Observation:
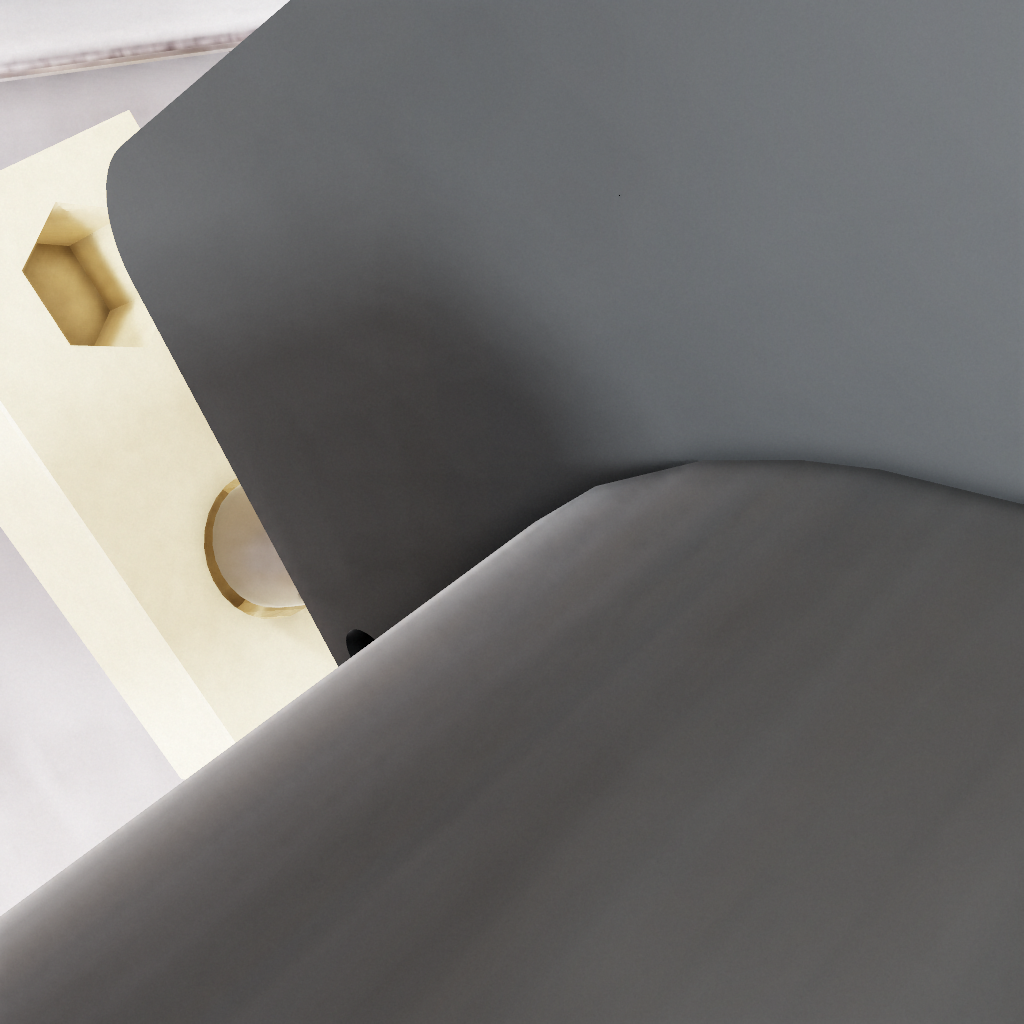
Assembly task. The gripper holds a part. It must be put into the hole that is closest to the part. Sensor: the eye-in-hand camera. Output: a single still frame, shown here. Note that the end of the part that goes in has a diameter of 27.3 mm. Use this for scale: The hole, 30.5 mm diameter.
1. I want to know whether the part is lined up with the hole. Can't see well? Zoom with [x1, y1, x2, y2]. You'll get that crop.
[110, 350, 430, 670]
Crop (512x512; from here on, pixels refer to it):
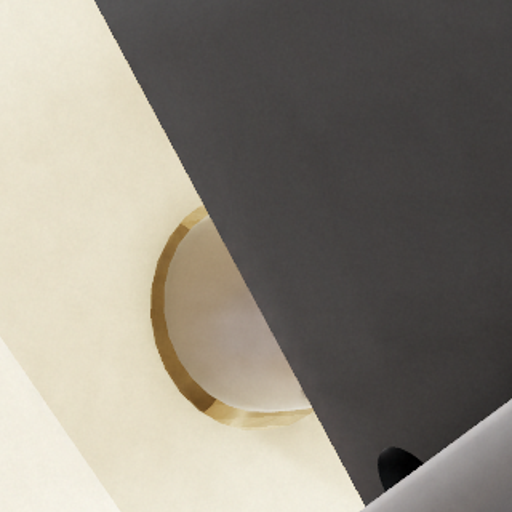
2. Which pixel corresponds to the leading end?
(252, 308)
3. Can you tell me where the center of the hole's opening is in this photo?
(257, 310)
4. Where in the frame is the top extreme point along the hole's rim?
(242, 190)
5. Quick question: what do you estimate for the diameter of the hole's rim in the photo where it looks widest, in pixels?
240 px
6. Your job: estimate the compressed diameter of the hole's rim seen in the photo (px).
204 px
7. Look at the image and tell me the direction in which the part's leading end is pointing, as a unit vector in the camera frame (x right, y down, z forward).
[-0.67, 0.14, 0.73]
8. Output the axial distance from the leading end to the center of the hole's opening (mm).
2 mm
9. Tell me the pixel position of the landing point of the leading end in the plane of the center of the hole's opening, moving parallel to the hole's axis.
(245, 309)
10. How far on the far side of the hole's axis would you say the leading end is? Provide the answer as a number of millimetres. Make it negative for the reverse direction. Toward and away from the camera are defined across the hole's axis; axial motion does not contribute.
-2
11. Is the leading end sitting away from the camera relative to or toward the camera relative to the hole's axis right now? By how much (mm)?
Toward, 2 mm
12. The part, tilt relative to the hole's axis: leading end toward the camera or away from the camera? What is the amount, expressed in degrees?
Away, 1.1°
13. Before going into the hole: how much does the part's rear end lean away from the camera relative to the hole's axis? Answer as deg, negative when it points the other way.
-1.1
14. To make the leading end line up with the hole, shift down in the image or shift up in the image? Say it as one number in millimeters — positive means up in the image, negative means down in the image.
0
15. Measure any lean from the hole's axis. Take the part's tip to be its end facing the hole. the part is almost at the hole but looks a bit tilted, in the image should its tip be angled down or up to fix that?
its tip should be angled up.
